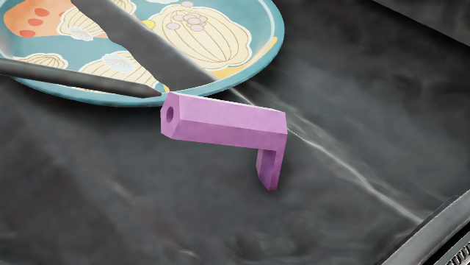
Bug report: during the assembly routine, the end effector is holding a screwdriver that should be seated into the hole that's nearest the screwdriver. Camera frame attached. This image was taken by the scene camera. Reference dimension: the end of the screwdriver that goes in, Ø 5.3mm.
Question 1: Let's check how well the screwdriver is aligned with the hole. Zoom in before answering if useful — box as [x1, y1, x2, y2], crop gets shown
[100, 40, 220, 160]
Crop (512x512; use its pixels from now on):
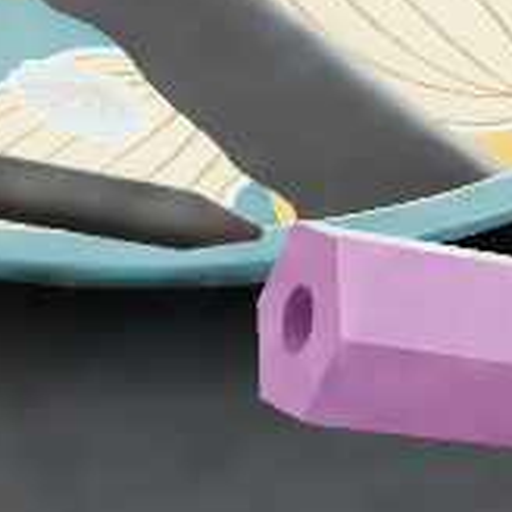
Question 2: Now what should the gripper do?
Tilt the screwdriver's back end 4° away from the camera, pivoting on its leading end. Move the screwdriver 6.9 mm down in the image and 3.2 mm towards the camera. Then slide it straight in.
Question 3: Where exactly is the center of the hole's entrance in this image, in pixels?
(297, 319)
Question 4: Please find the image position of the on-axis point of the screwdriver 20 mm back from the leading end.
(40, 193)
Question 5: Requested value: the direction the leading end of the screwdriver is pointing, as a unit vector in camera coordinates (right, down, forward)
[0.80, 0.11, 0.60]
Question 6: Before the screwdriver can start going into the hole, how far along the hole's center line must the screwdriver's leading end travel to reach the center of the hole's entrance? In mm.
3.3 mm
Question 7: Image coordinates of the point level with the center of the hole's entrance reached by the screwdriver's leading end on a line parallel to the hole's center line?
(294, 238)
